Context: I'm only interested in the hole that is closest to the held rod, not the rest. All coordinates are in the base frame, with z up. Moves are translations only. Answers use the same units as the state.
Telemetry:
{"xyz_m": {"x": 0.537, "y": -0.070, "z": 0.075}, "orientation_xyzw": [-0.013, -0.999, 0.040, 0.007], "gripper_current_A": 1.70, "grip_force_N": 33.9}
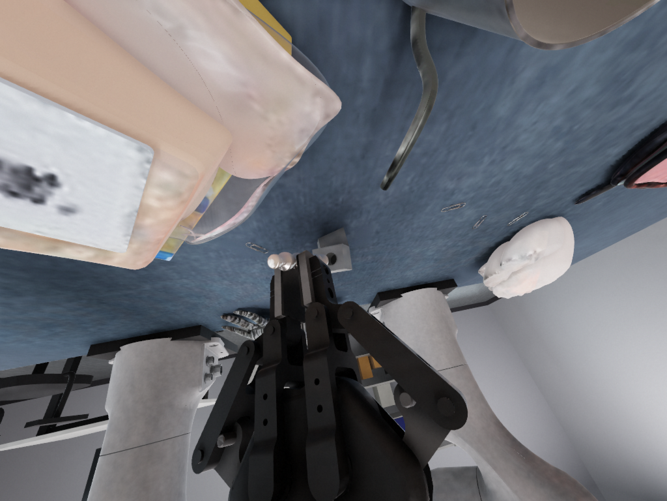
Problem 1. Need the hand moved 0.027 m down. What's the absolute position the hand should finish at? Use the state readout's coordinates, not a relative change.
{"x": 0.537, "y": -0.070, "z": 0.048}
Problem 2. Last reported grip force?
33.9 N
